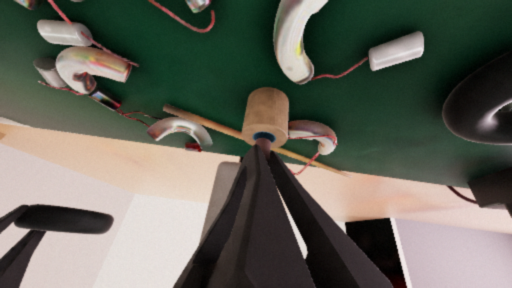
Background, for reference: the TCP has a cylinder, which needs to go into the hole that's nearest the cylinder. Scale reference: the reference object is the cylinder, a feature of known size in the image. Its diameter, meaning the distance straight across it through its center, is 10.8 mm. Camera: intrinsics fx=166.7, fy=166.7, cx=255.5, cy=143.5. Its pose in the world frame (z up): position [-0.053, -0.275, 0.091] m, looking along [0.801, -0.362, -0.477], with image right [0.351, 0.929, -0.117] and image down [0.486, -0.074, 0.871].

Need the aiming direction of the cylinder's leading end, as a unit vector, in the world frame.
[0.09, 0.00, -1.00]

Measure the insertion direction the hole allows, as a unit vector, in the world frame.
[0.00, 0.00, -1.00]

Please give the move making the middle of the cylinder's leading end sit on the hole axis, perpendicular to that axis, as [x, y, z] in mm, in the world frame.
[-0.4, 0.4, 0.0]

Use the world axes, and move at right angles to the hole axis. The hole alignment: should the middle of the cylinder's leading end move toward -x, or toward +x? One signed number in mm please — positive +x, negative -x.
0

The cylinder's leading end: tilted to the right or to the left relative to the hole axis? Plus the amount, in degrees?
right, 2 deg
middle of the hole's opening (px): (264,138)
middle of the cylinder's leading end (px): (263,141)
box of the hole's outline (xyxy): [253, 132, 275, 143]
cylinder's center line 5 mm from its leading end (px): (262,147)
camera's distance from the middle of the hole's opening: 11.5 cm
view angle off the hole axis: 59 deg
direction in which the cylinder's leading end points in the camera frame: [0.15, -0.82, 0.55]
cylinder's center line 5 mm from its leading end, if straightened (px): (262,148)
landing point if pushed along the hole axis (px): (263,138)
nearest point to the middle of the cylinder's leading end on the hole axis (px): (263,141)
